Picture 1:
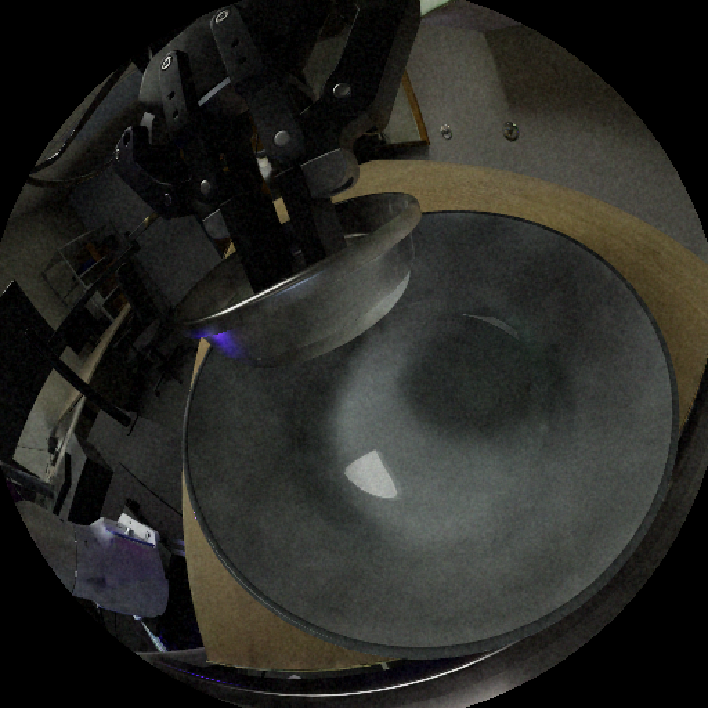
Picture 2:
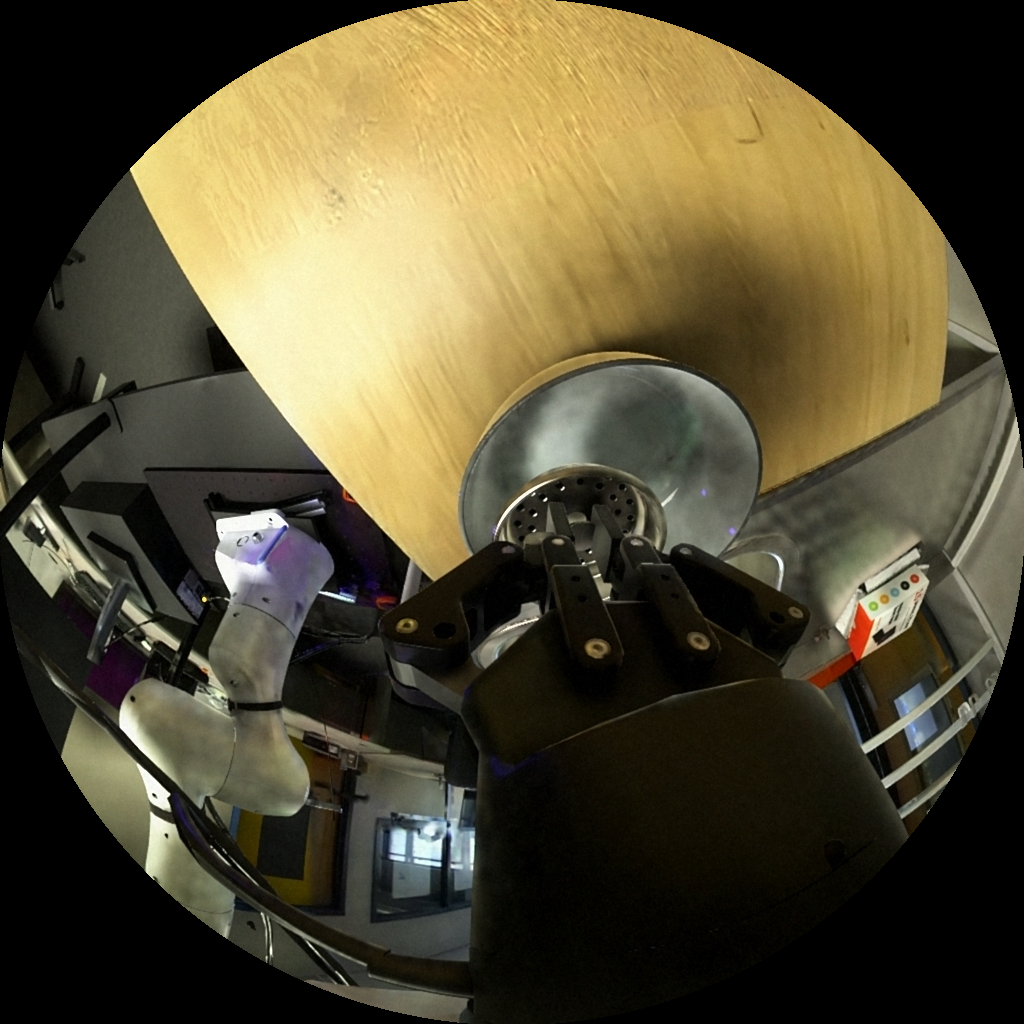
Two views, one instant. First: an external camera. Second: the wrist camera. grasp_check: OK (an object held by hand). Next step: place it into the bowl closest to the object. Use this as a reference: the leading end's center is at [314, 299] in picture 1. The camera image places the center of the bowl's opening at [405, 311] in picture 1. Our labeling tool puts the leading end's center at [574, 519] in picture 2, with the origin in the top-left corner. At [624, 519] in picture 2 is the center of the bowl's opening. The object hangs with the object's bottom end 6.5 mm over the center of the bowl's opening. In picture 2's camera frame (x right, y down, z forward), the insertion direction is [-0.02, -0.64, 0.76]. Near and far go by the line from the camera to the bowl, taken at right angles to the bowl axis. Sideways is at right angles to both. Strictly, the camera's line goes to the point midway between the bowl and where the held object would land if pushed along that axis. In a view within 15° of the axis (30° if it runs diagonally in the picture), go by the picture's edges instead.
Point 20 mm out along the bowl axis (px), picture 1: [389, 254]
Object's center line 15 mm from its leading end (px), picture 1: [296, 262]
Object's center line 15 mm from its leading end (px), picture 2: [579, 538]
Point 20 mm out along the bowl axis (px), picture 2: [633, 546]
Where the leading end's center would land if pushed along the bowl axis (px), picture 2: [572, 511]
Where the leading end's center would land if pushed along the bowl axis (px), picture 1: [322, 313]

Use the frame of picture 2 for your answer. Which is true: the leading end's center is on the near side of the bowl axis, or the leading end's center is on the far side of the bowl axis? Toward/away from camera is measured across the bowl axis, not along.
Near side

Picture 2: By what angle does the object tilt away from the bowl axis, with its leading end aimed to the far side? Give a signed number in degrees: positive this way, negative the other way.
5

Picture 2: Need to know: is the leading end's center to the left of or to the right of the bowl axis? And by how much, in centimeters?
2.5 cm left

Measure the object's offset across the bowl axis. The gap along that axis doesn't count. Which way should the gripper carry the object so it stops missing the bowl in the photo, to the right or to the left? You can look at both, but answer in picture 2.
It should carry it to the right.

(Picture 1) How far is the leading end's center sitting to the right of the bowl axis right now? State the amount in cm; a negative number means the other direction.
-2.6

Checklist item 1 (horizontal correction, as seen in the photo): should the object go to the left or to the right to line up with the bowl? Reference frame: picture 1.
Right

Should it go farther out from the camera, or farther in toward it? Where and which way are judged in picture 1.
Farther in toward the camera, 16 mm.
